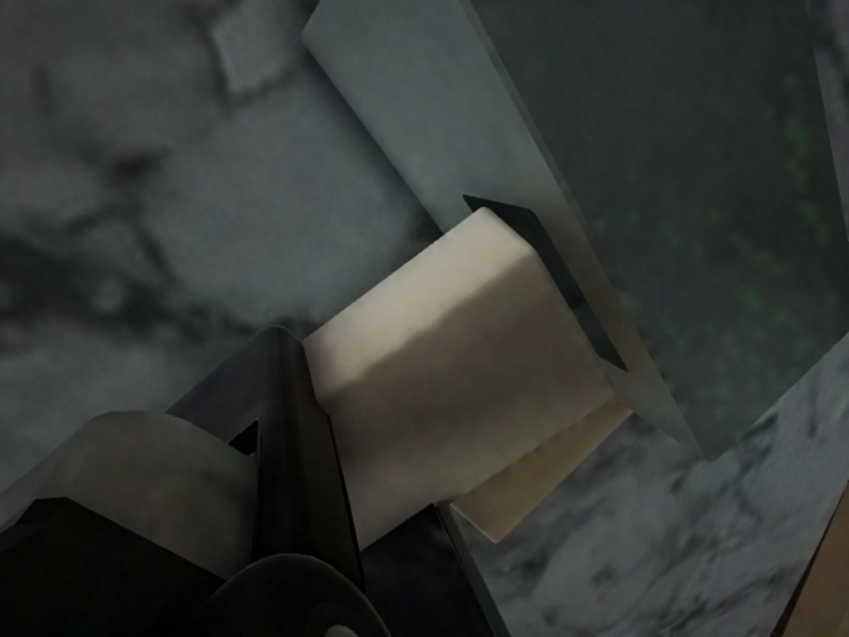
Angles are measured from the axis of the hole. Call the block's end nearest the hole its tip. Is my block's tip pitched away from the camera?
No.
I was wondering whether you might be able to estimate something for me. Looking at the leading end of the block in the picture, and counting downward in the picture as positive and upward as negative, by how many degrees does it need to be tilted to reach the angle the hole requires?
-8°
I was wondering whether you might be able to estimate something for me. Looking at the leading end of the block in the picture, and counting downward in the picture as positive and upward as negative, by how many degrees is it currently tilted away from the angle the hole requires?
+8°
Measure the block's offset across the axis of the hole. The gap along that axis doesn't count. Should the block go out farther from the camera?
Yes
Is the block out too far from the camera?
No
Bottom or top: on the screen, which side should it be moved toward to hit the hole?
top
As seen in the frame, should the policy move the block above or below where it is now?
Above
